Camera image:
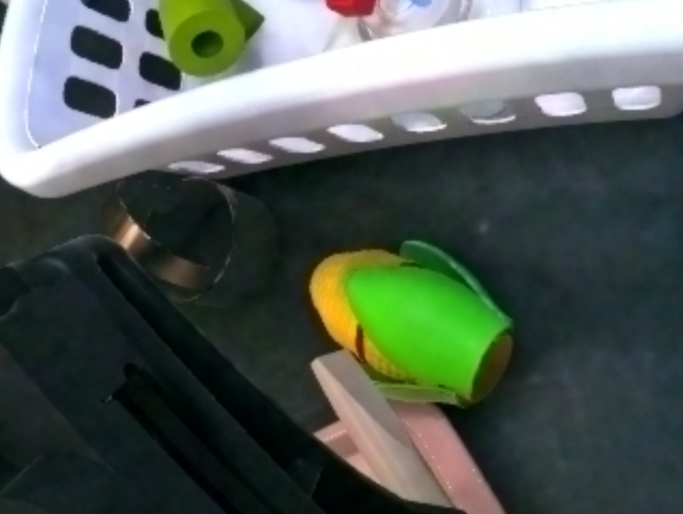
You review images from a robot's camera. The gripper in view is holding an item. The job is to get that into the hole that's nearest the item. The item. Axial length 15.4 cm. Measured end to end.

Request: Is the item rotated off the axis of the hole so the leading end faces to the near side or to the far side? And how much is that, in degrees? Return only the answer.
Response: 18° to the near side
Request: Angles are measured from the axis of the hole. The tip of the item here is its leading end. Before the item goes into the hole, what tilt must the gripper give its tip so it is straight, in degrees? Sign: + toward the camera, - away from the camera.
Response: -18°
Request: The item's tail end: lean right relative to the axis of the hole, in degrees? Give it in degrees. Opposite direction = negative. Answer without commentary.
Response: +10
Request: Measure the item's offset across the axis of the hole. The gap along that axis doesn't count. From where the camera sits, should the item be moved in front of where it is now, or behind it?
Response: in front
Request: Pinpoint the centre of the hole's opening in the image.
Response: (207, 44)
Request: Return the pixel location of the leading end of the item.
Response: (328, 355)
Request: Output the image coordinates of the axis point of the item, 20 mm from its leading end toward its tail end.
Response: (370, 422)
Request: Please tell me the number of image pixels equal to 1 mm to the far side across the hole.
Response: 2.0
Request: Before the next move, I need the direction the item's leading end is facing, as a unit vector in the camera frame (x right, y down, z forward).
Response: [-0.54, -0.83, 0.18]
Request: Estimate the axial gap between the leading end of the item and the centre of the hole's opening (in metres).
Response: 0.157
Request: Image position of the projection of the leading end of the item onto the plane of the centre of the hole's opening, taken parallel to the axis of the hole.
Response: (209, 47)
